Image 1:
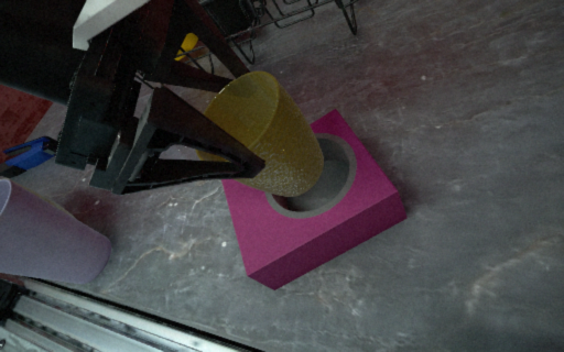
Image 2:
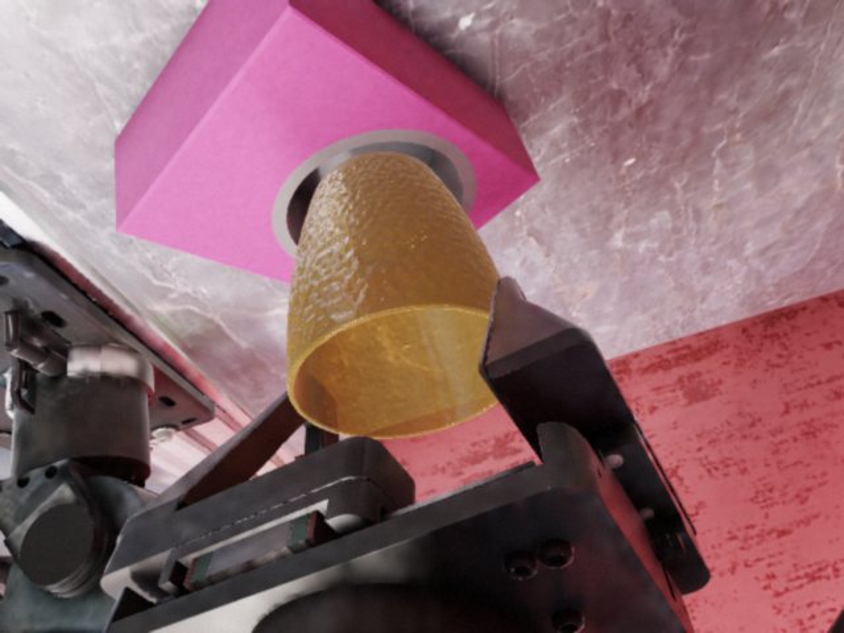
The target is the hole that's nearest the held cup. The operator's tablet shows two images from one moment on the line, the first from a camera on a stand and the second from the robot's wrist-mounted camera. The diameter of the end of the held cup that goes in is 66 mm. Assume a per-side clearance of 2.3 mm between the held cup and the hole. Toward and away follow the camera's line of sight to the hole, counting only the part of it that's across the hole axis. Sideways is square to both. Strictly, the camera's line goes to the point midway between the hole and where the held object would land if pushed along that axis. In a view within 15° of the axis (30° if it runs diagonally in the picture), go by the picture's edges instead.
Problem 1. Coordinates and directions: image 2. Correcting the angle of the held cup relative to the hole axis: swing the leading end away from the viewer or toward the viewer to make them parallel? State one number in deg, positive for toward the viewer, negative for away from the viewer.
7.4
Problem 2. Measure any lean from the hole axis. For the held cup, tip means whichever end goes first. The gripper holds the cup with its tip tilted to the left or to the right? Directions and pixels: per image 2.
The tip is tilted to the right.
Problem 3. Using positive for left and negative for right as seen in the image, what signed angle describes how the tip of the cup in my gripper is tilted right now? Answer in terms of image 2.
-4.6°
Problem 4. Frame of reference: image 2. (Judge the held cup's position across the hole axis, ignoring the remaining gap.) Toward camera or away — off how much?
8 mm toward the camera.
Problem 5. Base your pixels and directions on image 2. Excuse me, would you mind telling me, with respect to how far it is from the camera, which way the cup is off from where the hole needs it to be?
Too near the camera
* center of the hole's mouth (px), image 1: (307, 172)
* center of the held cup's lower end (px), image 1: (297, 169)
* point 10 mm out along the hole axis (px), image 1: (302, 166)
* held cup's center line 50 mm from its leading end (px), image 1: (261, 138)
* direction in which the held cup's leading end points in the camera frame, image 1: [0.56, 0.43, 0.71]
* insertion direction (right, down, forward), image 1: [0.43, 0.50, 0.75]
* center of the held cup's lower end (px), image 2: (378, 204)
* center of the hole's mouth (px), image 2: (377, 211)
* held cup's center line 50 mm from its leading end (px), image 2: (396, 306)
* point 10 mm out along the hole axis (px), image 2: (383, 230)
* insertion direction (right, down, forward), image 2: [-0.26, -0.83, 0.50]
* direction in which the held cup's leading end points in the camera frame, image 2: [-0.16, -0.78, 0.60]
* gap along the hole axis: 4 mm
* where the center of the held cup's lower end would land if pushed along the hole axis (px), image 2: (376, 197)
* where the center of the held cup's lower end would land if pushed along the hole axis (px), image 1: (299, 171)
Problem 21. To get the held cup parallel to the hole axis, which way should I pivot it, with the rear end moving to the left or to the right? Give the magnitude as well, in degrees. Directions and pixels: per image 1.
right, 8.6°
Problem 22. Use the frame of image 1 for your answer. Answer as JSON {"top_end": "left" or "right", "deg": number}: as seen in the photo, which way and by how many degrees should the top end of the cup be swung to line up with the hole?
{"top_end": "right", "deg": 8.6}
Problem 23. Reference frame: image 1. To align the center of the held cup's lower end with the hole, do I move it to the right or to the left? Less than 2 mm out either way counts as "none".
right
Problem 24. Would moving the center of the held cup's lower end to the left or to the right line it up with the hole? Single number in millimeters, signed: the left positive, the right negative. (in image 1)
-5
